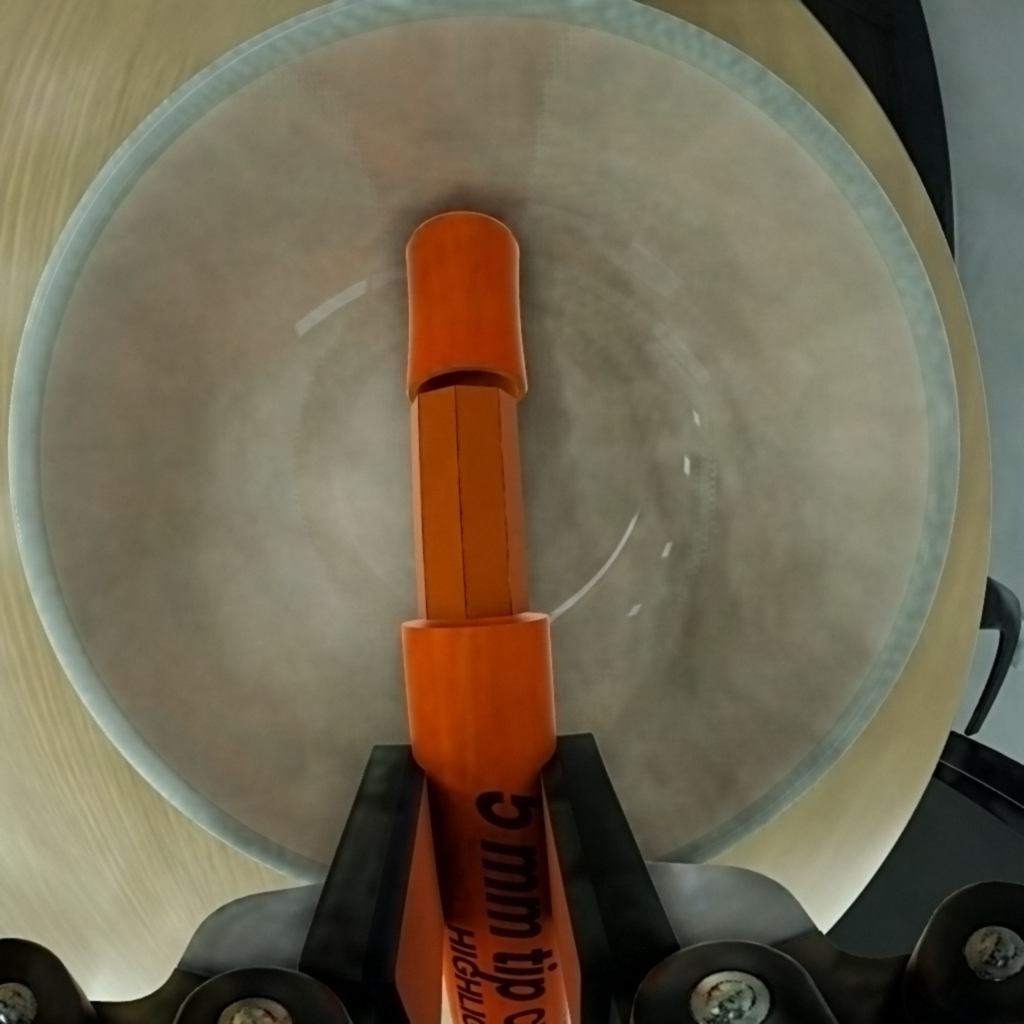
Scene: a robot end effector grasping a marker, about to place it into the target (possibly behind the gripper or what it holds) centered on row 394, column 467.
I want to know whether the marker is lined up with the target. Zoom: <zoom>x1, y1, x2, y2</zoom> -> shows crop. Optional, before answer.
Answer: <zoom>180, 180, 720, 720</zoom>
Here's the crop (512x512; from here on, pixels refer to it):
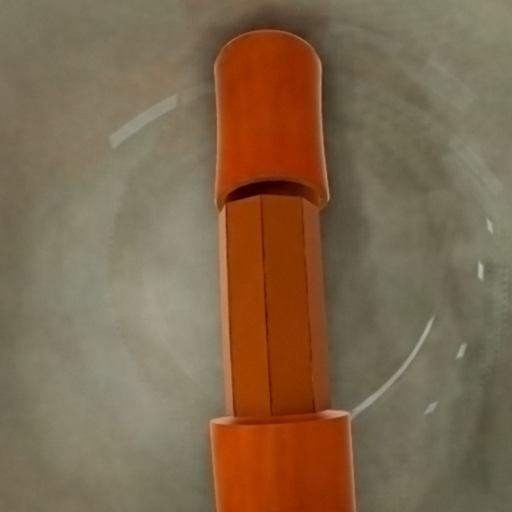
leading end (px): (268, 211)
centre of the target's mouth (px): (272, 203)
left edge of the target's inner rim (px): (223, 205)
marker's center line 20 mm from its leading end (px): (275, 362)
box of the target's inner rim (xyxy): [224, 180, 320, 222]
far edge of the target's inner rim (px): (272, 222)
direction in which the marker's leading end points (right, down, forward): [-0.06, -0.99, 0.11]
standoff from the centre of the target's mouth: 5.3 mm
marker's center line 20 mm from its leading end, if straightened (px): (274, 360)
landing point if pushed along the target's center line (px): (267, 176)

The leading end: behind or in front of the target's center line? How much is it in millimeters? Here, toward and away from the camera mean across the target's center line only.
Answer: 8.6 mm in front

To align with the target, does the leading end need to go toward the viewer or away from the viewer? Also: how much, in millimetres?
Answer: 8.6 mm away

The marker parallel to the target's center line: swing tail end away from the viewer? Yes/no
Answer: no

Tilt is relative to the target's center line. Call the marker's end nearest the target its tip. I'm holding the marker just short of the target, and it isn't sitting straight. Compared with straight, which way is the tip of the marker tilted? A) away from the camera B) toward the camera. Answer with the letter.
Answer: B
